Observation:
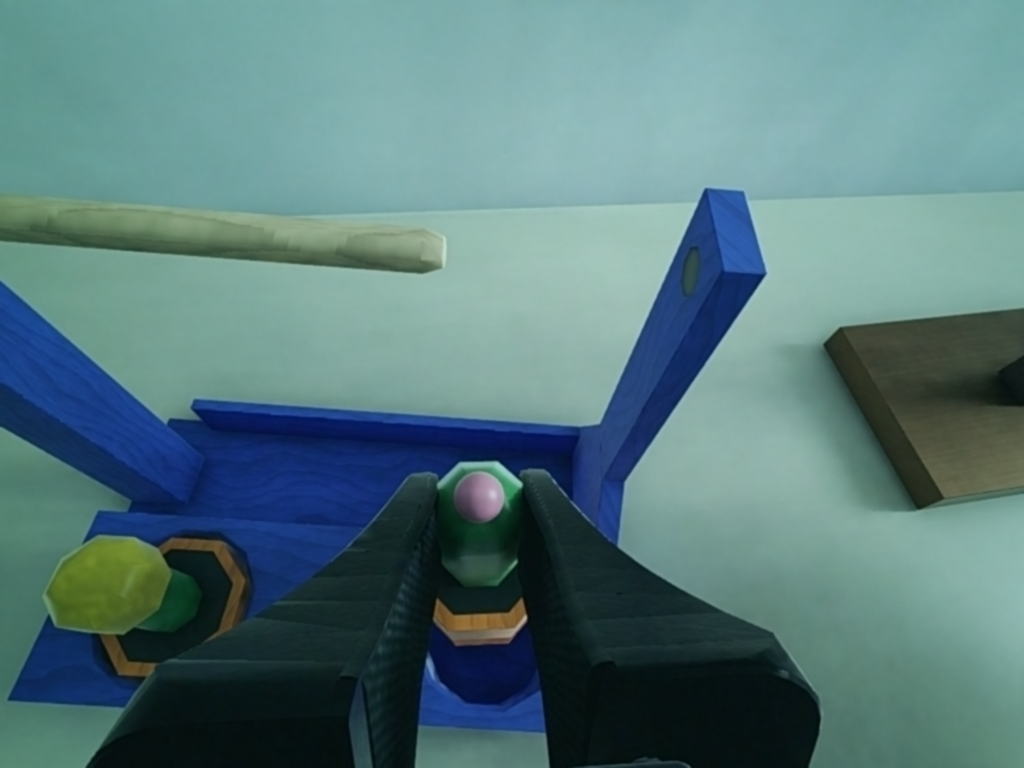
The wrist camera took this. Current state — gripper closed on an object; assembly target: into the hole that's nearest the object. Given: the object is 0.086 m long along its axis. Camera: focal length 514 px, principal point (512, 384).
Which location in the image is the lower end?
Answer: (481, 577)

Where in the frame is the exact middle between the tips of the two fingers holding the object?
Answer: (479, 508)

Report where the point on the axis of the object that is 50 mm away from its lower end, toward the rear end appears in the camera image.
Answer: (480, 538)

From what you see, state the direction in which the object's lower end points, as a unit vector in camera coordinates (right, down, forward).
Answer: [-0.05, 0.52, 0.85]

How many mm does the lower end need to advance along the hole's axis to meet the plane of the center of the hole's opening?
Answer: Hard to tell from nearly end-on: roughly 0 to 10 mm. A side view would help.

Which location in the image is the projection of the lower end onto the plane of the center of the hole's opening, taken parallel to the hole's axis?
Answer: (481, 578)

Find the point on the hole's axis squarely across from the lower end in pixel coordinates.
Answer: (489, 624)

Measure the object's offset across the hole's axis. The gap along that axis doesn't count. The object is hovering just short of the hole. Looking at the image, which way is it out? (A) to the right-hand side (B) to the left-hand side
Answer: B

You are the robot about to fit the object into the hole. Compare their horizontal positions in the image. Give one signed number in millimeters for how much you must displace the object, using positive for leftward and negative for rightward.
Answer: -3.0 mm

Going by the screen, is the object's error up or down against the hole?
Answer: The error is up on the screen.

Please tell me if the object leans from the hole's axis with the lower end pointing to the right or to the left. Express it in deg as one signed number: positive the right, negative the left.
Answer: 1
